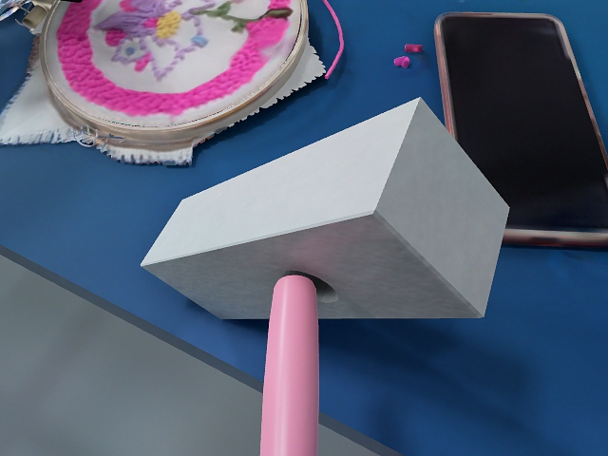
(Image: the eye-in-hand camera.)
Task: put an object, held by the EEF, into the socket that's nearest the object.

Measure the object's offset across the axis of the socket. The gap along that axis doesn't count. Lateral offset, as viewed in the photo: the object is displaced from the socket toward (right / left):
Left
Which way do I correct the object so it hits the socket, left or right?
right
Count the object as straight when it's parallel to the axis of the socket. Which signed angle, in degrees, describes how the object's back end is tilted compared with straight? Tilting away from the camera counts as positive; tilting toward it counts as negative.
-11.3°
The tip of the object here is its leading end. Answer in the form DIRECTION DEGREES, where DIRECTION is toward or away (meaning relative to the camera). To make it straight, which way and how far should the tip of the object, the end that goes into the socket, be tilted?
toward 11.3
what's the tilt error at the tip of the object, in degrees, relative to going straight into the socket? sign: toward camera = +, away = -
-11.3°
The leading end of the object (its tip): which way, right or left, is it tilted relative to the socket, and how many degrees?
Left, 19.5°
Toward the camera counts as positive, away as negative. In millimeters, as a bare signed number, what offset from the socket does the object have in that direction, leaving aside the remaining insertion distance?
7.0
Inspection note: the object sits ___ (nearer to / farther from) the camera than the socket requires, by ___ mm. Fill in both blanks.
Nearer to, 7.0 mm
